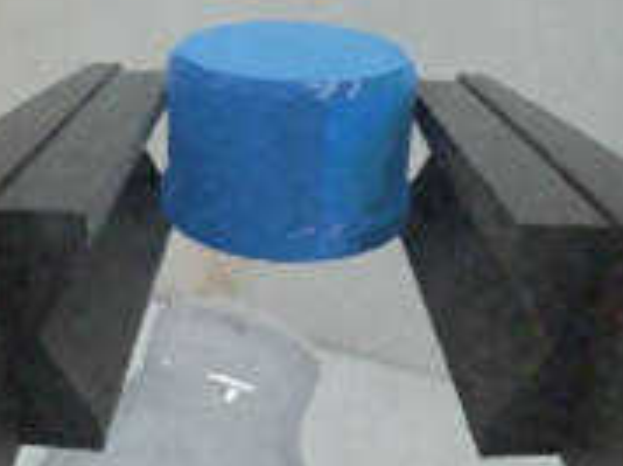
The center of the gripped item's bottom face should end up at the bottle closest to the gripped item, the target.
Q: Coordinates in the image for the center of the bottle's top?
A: (237, 346)

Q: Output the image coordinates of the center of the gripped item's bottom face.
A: (286, 201)

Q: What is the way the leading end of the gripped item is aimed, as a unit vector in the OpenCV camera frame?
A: [-0.03, 0.90, 0.43]

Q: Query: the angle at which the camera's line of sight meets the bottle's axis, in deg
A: 56°

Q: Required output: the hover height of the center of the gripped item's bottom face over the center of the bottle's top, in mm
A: 24.7 mm

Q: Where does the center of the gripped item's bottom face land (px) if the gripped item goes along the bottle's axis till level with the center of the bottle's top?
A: (235, 348)

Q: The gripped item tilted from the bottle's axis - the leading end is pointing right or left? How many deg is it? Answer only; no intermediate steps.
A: right, 15°

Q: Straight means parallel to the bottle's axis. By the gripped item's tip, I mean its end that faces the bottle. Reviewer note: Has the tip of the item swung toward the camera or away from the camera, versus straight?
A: The tip has swung 3° away from the camera.

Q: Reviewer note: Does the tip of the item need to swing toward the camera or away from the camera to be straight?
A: The tip needs to swing 3° toward the camera.
